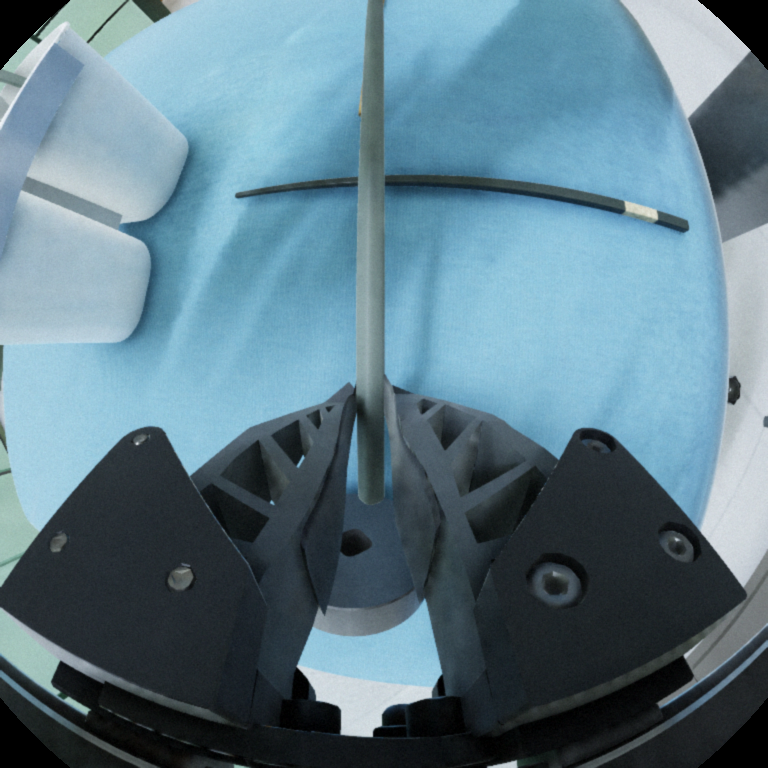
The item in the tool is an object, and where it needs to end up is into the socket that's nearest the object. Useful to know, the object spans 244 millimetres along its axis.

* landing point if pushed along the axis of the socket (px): (371,548)

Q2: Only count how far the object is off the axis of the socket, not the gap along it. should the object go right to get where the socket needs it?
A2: no

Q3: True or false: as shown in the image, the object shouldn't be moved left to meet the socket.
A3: False
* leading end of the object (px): (371,500)

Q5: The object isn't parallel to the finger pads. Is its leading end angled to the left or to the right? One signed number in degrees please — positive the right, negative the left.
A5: 0.2
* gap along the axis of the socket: 22.4 mm
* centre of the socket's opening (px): (352,542)
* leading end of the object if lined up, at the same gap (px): (350,494)
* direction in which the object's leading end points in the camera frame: [0.00, 0.98, 0.19]

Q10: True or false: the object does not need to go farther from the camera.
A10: False

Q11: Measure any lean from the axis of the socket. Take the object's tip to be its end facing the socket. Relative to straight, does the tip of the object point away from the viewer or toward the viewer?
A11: toward

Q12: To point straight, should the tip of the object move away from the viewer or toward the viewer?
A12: away
